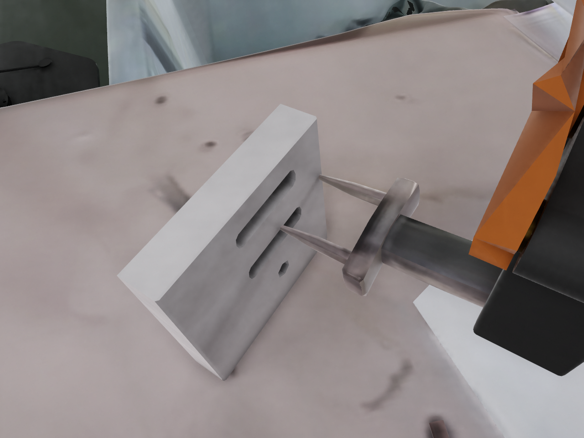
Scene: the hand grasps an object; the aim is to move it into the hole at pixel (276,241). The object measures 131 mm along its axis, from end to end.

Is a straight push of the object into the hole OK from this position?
No. Swing the object's tail end 3° toward the bottom of the picture and 5° further from the camera, pivoting on its leading end. Move the object 0.0158 m toward the bottom of the picture and 0.0029 m nearer to the camera. Then push it straight in.
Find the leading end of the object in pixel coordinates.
(300, 201)
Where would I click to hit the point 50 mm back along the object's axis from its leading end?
(445, 257)
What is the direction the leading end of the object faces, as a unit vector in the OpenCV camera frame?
[-0.81, -0.34, 0.47]
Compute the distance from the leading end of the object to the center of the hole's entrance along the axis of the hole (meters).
0.0003 m
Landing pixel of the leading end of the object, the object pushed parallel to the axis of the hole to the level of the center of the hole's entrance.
(300, 200)
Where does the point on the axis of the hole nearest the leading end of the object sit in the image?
(277, 241)
